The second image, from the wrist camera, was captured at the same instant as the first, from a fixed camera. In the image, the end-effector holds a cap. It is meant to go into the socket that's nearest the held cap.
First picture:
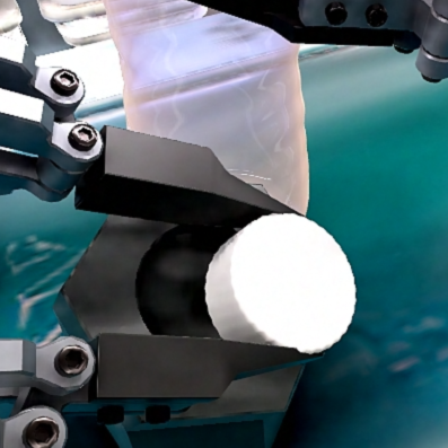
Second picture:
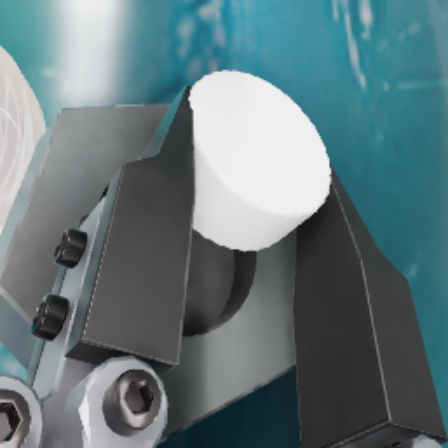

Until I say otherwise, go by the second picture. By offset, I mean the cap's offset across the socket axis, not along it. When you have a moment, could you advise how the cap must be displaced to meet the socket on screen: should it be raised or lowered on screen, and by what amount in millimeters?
Lowered, 5.6 mm

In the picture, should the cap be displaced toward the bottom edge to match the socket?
Yes

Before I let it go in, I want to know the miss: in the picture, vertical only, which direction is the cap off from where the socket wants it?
Up

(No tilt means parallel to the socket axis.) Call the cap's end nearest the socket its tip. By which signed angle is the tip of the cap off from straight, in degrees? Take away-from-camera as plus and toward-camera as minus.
-5°

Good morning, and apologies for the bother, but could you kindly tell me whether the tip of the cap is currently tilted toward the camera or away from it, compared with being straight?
Toward

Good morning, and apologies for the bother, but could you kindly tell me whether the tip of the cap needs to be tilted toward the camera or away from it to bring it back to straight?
Away

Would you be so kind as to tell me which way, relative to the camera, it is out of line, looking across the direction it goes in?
Away from the camera

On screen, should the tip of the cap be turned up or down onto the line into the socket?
up

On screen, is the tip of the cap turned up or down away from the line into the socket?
down

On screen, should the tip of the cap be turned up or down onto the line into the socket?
up
